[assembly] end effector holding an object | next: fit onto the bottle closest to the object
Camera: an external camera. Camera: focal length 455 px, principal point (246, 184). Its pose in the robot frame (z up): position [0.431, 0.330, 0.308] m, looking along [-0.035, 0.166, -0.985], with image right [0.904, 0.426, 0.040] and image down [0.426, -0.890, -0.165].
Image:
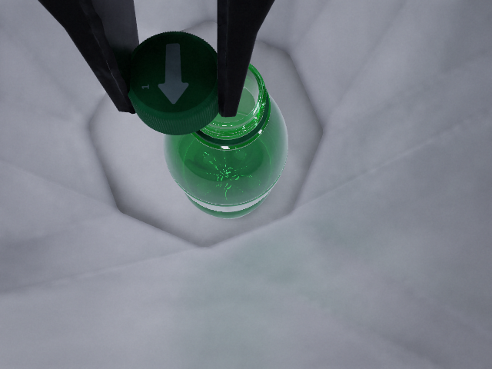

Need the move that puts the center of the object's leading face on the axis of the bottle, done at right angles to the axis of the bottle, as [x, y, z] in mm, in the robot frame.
[12.9, 8.6, 0.0]
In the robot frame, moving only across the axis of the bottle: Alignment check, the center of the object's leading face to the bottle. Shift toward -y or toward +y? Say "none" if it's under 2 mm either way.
+y
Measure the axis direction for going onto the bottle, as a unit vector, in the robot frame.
[0.00, 0.00, -1.00]
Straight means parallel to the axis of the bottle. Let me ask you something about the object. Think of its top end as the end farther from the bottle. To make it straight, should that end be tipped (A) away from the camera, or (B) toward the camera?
B
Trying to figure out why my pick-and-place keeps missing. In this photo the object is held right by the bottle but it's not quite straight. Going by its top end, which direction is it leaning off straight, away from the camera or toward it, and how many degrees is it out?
Away from the camera, 6°
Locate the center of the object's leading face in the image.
(178, 92)
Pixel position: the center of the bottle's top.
(226, 90)
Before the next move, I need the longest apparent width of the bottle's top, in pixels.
75
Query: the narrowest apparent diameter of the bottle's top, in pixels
70
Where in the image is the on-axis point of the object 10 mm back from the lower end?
(174, 76)
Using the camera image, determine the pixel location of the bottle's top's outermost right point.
(263, 85)
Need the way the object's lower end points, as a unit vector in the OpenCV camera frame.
[-0.02, 0.27, 0.96]
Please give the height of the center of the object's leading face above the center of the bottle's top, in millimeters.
4
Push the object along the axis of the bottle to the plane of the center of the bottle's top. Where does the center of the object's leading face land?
(179, 96)
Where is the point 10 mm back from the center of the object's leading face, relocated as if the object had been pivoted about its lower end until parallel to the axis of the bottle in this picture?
(174, 80)
